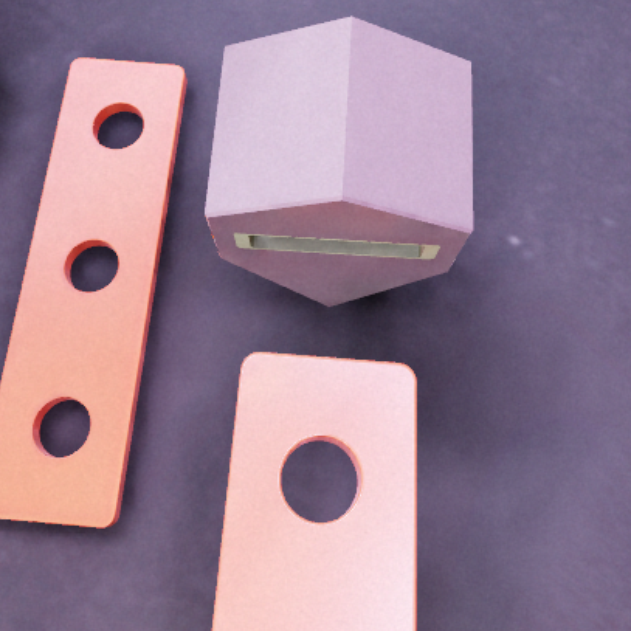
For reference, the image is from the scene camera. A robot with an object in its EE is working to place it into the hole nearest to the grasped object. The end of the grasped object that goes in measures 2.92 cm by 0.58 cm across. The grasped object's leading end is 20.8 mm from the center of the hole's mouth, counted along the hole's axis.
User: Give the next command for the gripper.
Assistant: Swing the object's tail end 4 degrees farther from the camera, pivoting on its leading end. Twist it 3 degrees counterclockwise, as seen from its tail end. Move the object 4 mm farther from the camera. Then guide it straight in.
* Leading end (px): [328, 360]
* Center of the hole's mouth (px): [336, 246]
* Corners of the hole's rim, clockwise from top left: [248, 235], [425, 245], [420, 258], [250, 247]
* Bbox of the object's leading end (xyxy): [244, 350, 414, 369]
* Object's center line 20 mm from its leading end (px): [321, 488]
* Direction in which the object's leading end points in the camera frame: [0.05, -0.89, 0.45]
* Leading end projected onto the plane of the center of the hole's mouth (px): [335, 240]
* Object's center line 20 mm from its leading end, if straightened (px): [321, 489]
